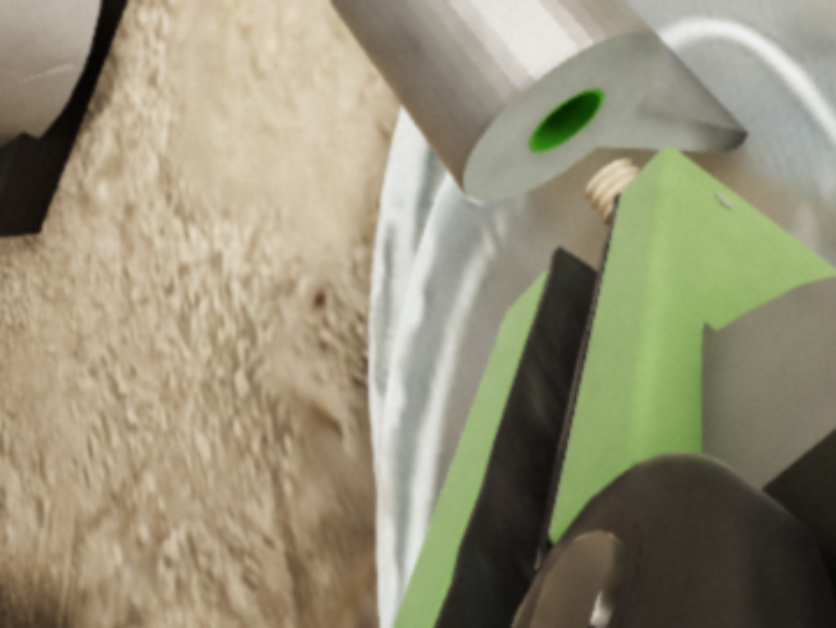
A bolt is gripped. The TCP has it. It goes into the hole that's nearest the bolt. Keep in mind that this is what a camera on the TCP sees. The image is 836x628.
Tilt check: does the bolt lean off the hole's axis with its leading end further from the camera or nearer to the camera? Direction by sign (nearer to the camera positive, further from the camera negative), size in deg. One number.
-3
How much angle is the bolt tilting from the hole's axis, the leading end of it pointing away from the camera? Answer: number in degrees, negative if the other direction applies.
3
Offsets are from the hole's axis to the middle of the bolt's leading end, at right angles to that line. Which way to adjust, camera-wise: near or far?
Far.
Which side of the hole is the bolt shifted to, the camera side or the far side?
The camera side, 4 mm.
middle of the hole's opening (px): (567, 121)
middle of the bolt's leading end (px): (607, 176)
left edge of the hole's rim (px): (535, 146)
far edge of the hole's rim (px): (576, 132)
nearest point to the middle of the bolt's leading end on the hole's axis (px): (617, 183)
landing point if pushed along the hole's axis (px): (555, 110)
